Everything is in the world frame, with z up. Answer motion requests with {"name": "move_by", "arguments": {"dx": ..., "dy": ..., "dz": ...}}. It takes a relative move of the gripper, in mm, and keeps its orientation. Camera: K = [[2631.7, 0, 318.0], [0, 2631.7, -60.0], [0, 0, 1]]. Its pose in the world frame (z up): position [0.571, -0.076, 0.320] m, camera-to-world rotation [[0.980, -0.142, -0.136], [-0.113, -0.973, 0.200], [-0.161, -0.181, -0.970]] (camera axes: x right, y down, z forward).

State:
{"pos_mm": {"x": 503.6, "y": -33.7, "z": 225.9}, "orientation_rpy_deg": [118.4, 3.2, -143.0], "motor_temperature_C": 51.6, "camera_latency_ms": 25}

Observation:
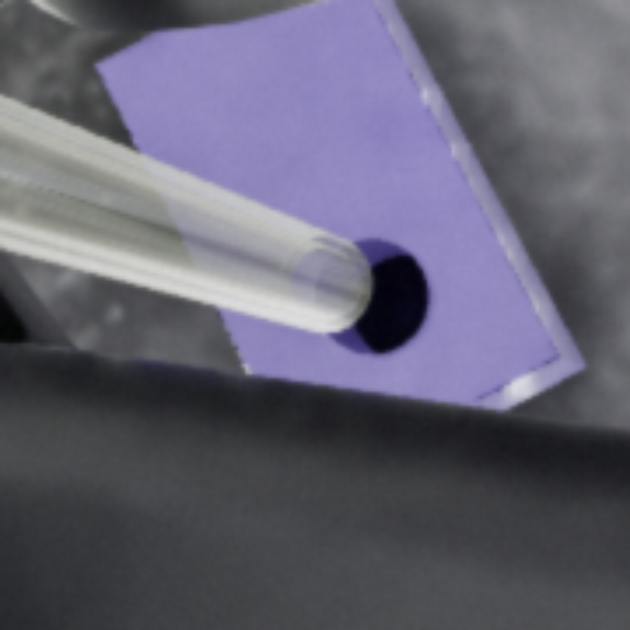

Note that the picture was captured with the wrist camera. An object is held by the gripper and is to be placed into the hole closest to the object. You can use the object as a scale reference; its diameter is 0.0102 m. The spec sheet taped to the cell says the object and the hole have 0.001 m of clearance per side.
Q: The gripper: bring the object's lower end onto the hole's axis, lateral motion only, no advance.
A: {"name": "move_by", "arguments": {"dx": 4.5, "dy": -1.8, "dz": 0.0}}
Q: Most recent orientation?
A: [118.4, 3.2, -143.0]
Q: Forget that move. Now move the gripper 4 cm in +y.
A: {"name": "move_by", "arguments": {"dx": 0.0, "dy": 40.0, "dz": 0.0}}
